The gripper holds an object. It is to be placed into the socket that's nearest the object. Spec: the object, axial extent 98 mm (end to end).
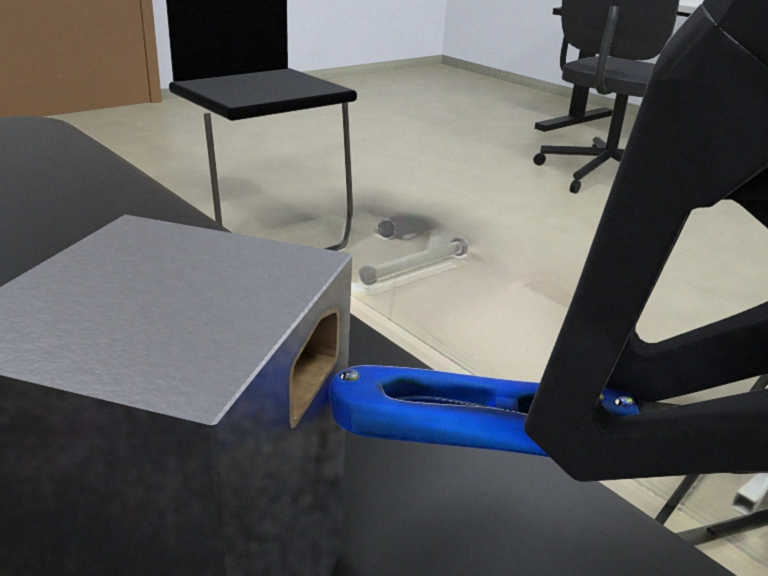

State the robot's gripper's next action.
Swing the object's tail end 6° toward the bottom of the picture and 4° to the far side, pivoting on its leading end. Move the object 0.7 cm toward the top of the picture and 1.4 cm to the near side. Then guide it straight in.

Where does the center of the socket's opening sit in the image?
(316, 358)

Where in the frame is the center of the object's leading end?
(331, 394)

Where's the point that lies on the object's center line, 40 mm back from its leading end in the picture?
(519, 412)

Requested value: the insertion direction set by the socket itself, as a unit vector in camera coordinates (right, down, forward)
[-0.96, -0.17, 0.22]

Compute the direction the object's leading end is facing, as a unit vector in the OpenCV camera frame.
[-0.96, -0.06, 0.27]

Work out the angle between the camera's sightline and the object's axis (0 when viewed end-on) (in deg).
71°

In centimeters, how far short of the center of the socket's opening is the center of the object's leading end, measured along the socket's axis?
0.1 cm

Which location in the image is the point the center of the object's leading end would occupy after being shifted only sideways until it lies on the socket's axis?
(320, 358)

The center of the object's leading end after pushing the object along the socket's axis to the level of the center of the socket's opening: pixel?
(328, 393)

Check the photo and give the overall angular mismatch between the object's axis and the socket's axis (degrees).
7°
